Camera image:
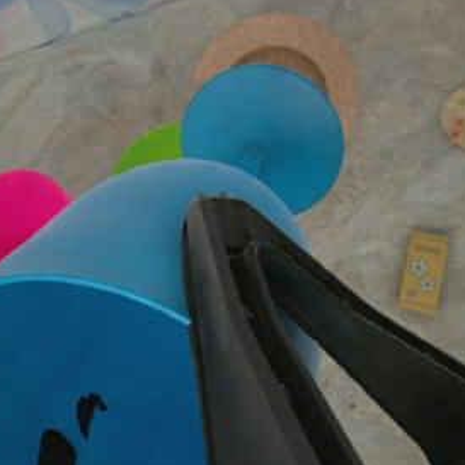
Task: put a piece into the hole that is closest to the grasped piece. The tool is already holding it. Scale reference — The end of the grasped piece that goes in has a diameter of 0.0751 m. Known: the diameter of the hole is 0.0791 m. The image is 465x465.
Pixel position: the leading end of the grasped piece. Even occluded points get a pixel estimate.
(259, 147)
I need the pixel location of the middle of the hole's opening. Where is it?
(272, 103)
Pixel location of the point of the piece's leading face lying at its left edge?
(181, 140)
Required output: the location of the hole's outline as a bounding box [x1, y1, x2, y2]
[217, 45, 328, 157]
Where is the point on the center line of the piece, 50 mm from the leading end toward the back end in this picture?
(233, 194)
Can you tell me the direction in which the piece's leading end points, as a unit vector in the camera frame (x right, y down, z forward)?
[0.28, -0.48, 0.83]
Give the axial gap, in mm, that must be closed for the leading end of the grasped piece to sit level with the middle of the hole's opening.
Hard to tell when looking along the axis: about 137 to 178 mm. A side view would settle it.
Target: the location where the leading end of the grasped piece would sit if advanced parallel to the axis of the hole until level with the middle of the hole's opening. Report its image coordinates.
(264, 98)
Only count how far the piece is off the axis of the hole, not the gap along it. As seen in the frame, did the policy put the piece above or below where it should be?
Above
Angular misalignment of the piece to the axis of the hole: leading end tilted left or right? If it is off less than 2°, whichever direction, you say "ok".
right
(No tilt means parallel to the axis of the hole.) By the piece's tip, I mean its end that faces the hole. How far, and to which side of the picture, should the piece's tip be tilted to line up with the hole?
10° to the left
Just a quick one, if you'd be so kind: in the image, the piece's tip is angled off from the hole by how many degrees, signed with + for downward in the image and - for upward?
-8°
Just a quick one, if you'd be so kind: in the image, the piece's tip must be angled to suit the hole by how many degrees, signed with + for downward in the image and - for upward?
+8°
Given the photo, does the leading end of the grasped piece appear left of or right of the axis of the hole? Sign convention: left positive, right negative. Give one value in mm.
6
